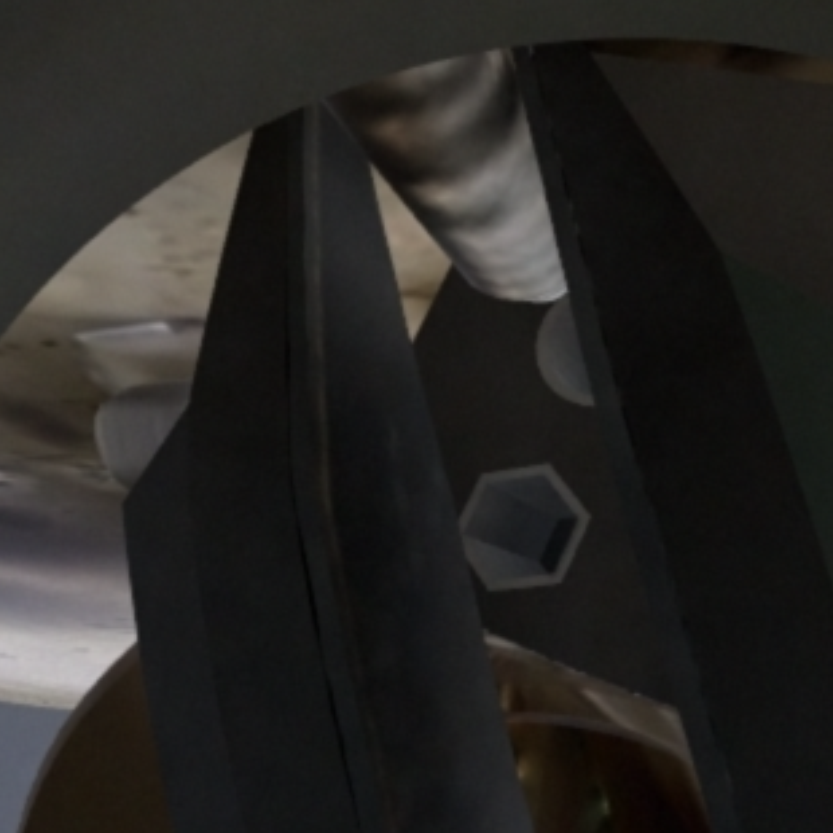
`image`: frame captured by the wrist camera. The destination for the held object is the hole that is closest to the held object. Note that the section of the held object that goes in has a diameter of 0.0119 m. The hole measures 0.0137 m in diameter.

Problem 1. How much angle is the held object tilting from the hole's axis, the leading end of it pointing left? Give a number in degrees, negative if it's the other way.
1
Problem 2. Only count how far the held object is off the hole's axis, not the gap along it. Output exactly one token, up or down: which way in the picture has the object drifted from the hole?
down
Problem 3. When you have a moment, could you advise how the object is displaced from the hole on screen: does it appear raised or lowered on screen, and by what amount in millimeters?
Lowered, 2.6 mm
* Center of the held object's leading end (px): (547, 275)
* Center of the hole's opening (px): (602, 340)
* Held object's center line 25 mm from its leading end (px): (447, 122)
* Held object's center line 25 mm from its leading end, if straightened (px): (438, 126)
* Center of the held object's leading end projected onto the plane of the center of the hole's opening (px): (611, 359)
